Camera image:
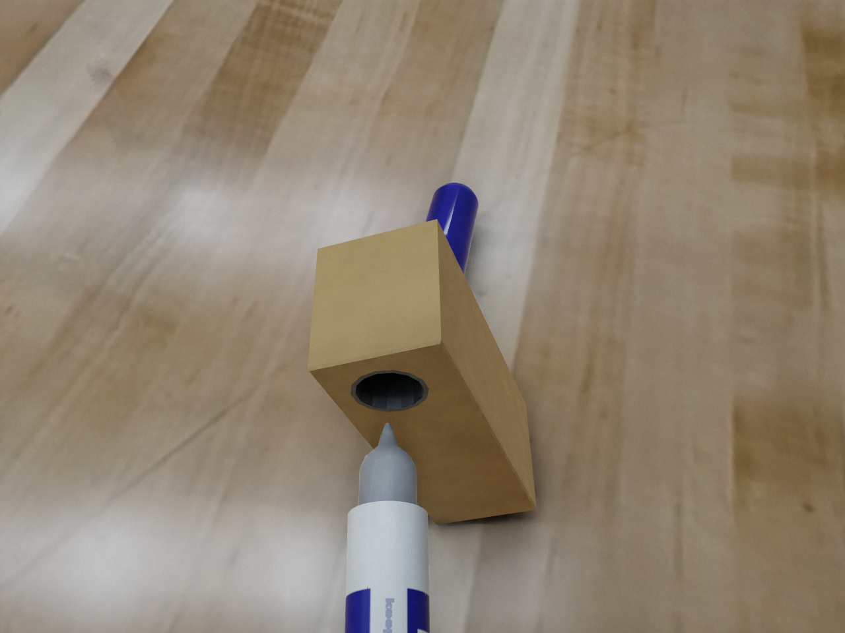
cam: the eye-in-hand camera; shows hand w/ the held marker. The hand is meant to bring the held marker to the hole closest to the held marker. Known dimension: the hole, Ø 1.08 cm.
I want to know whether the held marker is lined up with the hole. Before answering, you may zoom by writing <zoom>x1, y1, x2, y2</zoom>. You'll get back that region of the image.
<zoom>200, 293, 540, 633</zoom>
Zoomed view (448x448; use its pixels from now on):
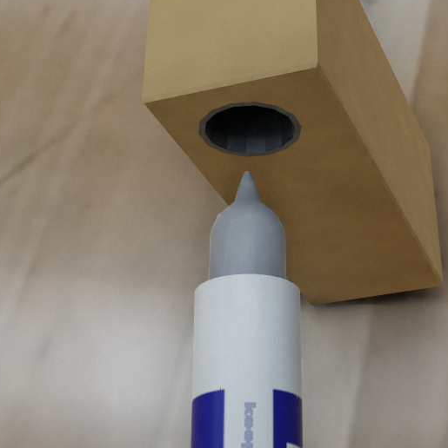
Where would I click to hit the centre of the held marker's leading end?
(247, 172)
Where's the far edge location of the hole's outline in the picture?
(249, 153)
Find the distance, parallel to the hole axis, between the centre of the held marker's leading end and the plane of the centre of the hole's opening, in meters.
0.0038 m
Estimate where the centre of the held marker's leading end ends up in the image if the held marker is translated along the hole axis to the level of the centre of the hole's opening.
(247, 145)
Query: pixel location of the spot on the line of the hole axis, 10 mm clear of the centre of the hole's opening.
(248, 205)
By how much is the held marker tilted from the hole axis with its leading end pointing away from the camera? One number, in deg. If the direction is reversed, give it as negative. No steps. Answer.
-4
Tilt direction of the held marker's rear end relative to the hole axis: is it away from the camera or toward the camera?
Away
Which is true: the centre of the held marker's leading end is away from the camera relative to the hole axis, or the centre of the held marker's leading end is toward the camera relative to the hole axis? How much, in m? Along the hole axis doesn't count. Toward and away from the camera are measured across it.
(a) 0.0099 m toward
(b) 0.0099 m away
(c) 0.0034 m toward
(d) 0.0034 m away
d
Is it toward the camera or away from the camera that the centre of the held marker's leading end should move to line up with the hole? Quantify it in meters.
Toward, 0.0034 m
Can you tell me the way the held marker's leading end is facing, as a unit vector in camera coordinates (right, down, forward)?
[-0.02, -0.84, 0.55]
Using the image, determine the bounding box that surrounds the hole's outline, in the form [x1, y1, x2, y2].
[205, 106, 294, 153]
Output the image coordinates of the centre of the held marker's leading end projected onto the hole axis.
(249, 158)
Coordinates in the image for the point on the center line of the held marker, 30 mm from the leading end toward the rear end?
(247, 433)
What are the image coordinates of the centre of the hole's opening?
(249, 130)
